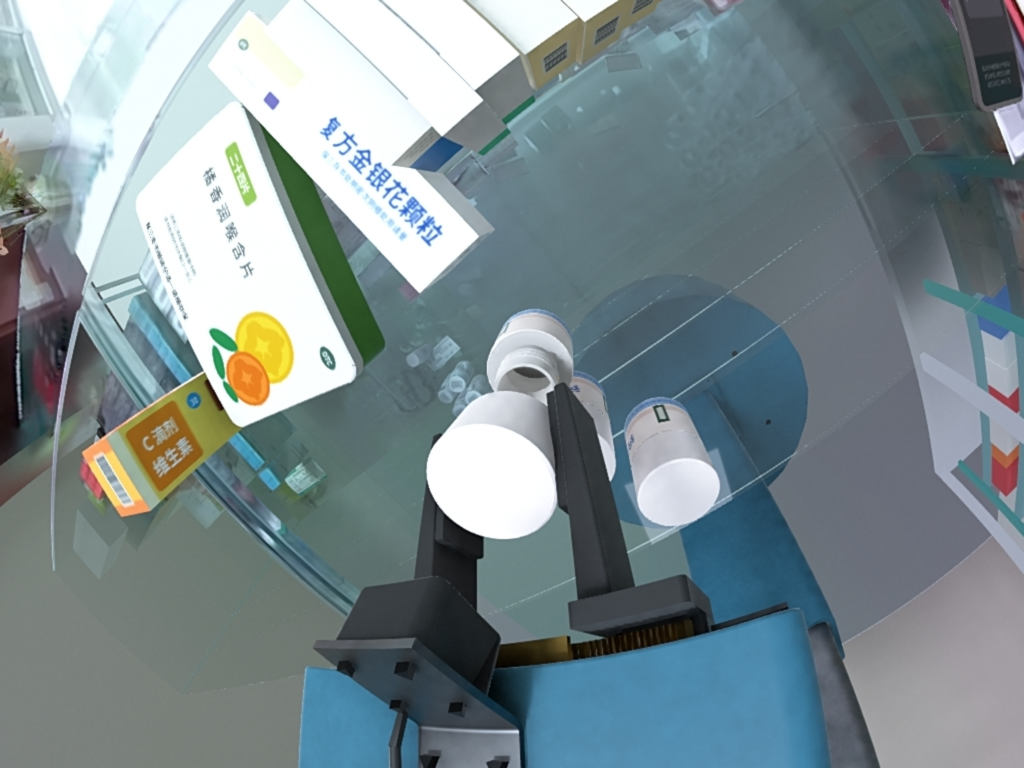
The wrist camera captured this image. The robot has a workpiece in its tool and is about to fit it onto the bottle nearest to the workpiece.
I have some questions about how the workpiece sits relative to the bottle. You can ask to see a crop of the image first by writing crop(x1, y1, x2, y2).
crop(440, 330, 640, 530)
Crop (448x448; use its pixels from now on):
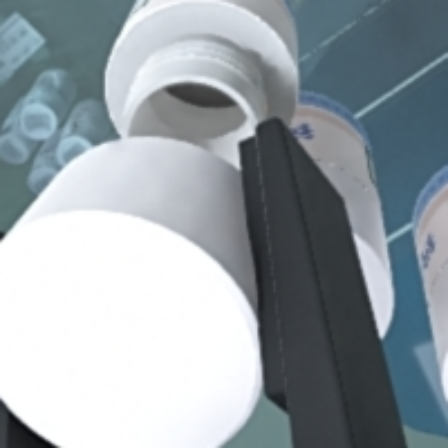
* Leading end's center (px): (159, 258)
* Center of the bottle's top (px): (190, 140)
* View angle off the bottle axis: 25 degrees
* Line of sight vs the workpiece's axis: 32 degrees
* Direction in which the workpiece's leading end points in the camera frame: [0.24, -0.34, 0.91]
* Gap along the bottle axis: 37.6 mm
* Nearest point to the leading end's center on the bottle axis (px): (167, 244)
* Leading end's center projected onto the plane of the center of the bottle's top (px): (183, 153)
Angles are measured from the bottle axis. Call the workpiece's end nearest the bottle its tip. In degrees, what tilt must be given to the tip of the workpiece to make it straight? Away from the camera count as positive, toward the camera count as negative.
-2°
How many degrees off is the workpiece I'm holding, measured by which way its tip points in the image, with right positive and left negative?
8°
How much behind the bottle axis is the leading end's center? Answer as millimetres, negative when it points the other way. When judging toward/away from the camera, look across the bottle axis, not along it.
2.9
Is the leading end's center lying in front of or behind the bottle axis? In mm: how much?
2.9 mm behind
